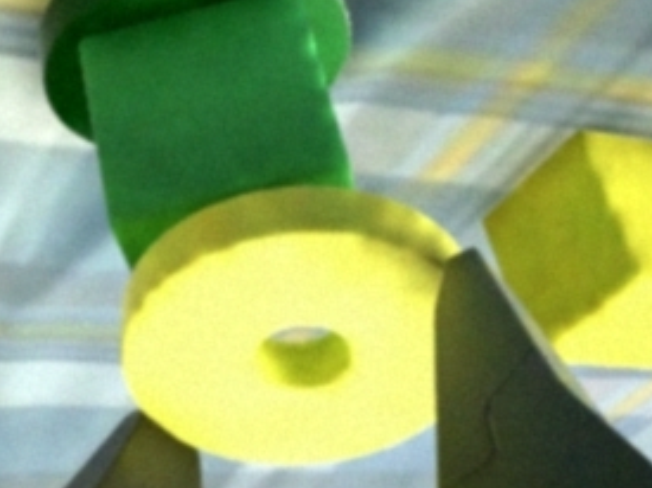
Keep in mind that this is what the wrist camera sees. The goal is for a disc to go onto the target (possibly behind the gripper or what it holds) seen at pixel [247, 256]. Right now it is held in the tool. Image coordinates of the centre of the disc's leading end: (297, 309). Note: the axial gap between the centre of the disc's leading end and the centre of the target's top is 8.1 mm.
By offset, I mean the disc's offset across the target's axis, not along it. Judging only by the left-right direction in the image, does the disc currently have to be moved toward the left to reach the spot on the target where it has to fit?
Yes
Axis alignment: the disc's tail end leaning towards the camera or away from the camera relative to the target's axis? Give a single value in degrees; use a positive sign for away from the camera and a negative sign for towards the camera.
-14
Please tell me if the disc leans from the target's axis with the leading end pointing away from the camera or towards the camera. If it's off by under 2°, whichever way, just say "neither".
away
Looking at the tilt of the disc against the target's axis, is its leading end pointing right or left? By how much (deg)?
6° right
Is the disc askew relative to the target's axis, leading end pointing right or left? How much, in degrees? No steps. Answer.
6° right
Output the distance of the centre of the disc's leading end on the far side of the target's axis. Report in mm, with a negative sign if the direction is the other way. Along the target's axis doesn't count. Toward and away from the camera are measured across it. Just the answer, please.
1.7
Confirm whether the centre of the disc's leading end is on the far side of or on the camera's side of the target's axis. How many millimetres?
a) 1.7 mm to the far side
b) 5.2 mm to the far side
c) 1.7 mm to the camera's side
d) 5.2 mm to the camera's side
a
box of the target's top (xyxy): [106, 165, 371, 335]
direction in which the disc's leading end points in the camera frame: [-0.02, -0.64, 0.77]
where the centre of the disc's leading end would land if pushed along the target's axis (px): (283, 254)
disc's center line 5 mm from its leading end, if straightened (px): (306, 345)
